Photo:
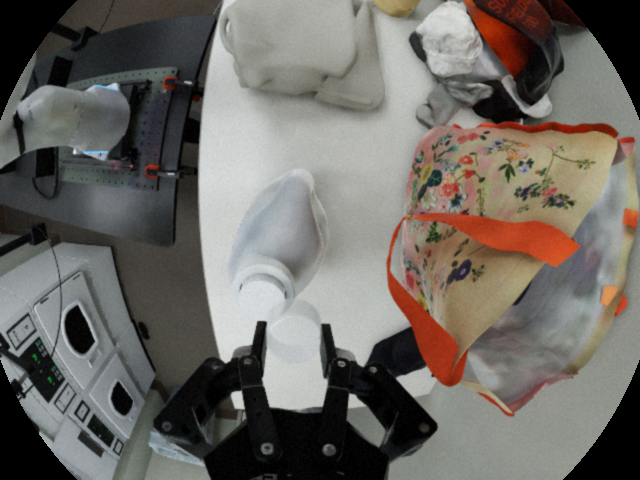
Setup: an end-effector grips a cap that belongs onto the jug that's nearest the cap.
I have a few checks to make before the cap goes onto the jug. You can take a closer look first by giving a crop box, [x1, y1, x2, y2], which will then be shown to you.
[170, 260, 370, 460]
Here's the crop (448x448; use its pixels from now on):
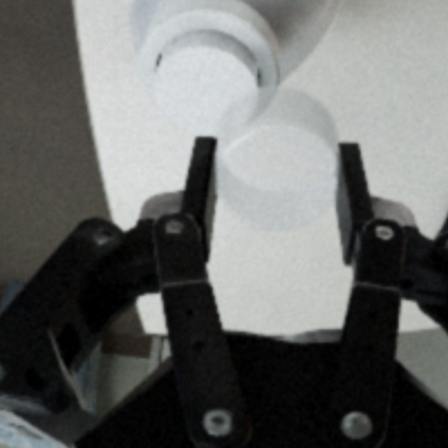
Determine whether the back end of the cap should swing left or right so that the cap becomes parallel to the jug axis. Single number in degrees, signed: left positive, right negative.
-1
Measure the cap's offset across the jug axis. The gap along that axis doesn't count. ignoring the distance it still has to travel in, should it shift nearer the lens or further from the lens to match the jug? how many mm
nearer the lens, 10 mm
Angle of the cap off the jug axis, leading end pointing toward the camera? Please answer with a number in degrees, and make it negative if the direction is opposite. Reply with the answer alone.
-10
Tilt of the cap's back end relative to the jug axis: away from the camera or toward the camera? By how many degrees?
toward, 10°
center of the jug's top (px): [205, 92]
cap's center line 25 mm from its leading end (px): [277, 178]
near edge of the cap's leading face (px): [283, 85]
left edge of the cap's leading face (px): [214, 135]
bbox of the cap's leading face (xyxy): [215, 85, 338, 192]
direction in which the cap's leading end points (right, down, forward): [-0.11, -0.15, 0.98]
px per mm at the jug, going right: 2.6
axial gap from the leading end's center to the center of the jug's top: 14 mm
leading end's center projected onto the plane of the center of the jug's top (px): [276, 120]
